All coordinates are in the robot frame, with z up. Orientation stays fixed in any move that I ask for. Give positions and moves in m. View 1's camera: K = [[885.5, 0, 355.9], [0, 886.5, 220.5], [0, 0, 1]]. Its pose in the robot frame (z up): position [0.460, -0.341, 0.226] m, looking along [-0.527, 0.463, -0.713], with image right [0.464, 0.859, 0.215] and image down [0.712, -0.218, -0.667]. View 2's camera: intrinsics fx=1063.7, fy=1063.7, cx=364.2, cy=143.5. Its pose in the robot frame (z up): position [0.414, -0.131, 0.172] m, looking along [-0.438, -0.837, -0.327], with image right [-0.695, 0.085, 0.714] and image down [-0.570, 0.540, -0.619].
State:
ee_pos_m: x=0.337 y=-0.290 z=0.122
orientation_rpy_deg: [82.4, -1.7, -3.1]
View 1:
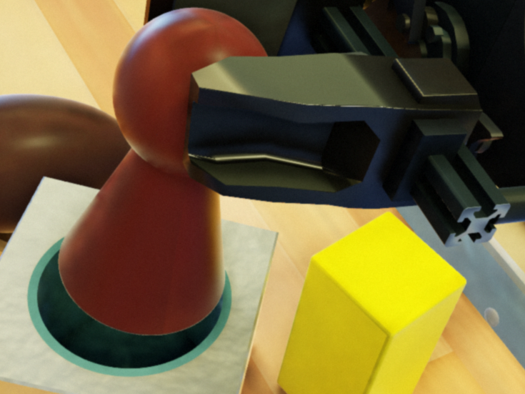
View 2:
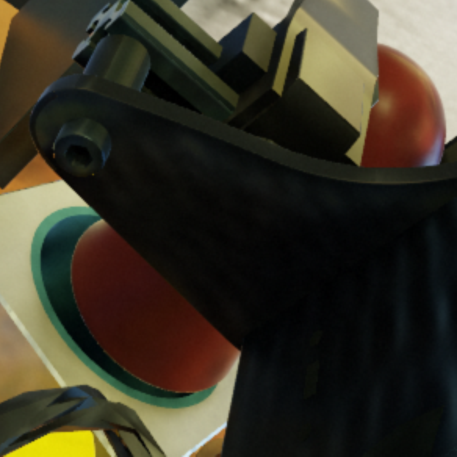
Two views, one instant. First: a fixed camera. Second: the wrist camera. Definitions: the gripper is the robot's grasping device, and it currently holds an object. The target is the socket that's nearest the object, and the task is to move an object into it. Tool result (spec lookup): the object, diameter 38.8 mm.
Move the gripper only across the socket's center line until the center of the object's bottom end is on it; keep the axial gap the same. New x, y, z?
x=0.339 y=-0.293 z=0.122
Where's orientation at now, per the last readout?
[82.4, -1.7, -3.1]
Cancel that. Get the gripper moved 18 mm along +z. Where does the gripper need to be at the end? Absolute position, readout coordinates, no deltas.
x=0.337 y=-0.290 z=0.140
